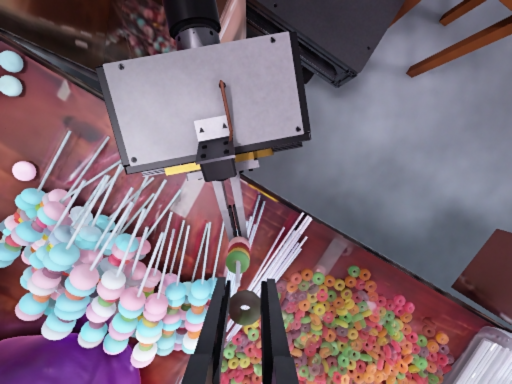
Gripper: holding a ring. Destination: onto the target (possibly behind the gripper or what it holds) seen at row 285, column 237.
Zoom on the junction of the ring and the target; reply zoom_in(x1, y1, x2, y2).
zoom_in(190, 240, 290, 340)
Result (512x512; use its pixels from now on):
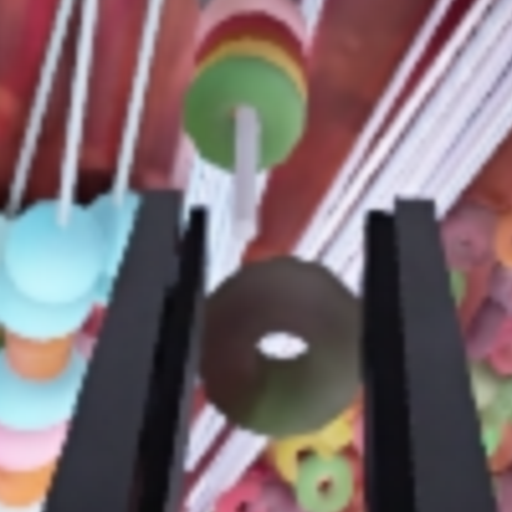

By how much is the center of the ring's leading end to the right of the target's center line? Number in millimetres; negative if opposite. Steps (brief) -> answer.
Leading end at (283, 322), target at (244, 231)
Gap along the axis ≈ 22.6 mm
Pushed straight on, it lands at (278, 210)
Its miss has a component of 34.5 px to the right
Scale that way ≈ 8.19 px/mm
Offset = 34.5 / 8.19 = 4.2 mm
Answer: 4.2

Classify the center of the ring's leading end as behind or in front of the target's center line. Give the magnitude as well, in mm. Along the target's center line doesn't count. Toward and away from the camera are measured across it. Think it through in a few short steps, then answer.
Leading end at (283, 322), target at (244, 231)
Gap along the axis ≈ 22.6 mm
Pushed straight on, it lands at (278, 210)
Its miss has a component of 19.5 px toward the viewer
Scale that way ≈ 7.59 px/mm
Offset = 19.5 / 7.59 = 2.6 mm
Answer: 2.6 mm in front

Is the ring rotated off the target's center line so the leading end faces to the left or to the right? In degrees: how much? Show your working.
Leading end at (283, 322)
10 mm back along its center line: (280, 387)
If it were straight, that would be at (286, 384)
The difference has a component of 5.8 px to the left
At about 10.36 px/mm, that's 5.8 / 10.36 = 0.6 mm
Its rear end leans asin(0.6 / 10) = 3° that way, so its leading end points to the right
Answer: 3° right

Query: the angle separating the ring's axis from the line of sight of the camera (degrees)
35

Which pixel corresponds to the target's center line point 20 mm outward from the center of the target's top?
(243, 331)

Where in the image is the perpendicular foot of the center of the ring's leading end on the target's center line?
(243, 346)
